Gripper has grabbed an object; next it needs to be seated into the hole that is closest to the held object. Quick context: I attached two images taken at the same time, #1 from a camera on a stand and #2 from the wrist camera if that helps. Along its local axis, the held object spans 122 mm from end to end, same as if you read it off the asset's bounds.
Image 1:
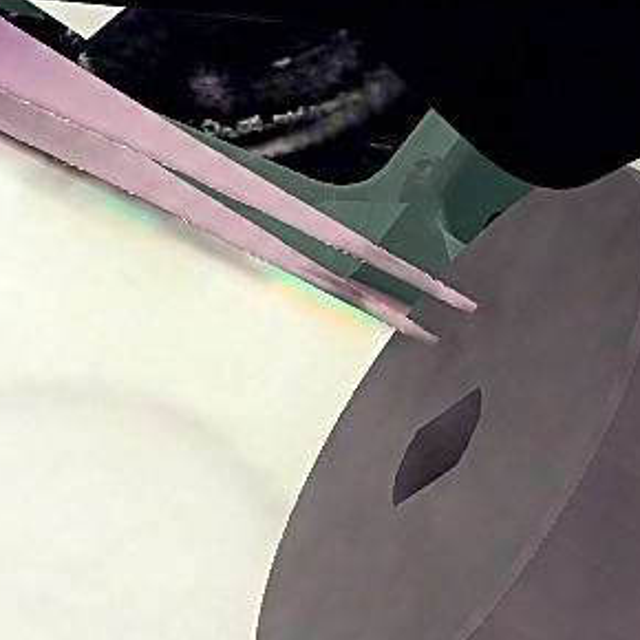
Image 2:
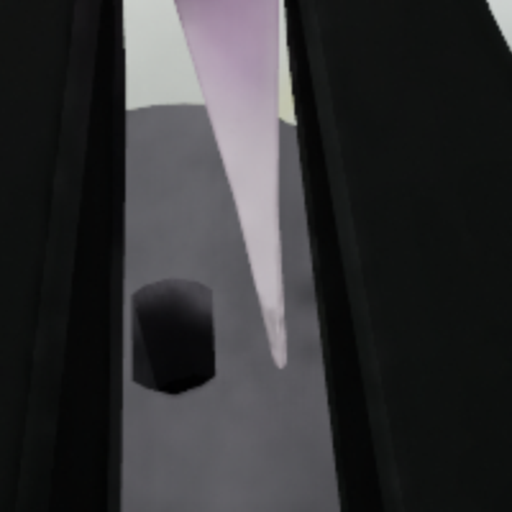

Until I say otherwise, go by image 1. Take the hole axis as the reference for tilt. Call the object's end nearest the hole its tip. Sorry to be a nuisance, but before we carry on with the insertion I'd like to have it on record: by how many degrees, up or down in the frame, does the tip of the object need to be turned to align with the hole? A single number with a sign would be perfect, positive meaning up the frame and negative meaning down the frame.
-2°

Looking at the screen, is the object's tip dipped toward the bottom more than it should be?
No

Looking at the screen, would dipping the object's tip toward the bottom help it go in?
Yes

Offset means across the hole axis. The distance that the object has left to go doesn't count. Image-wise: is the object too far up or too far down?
Too far up

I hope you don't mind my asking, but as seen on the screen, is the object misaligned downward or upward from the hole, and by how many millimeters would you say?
Upward, 7.6 mm

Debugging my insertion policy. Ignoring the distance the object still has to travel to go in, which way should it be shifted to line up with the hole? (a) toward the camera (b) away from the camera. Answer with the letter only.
a

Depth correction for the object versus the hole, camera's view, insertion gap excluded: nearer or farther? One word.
nearer

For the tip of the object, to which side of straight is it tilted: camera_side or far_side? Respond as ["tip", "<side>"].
["tip", "camera_side"]

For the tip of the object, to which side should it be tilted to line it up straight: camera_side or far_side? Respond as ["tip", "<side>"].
["tip", "far_side"]

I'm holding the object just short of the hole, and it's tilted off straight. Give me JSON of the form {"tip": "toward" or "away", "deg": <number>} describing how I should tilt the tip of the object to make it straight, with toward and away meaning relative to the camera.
{"tip": "away", "deg": 3}
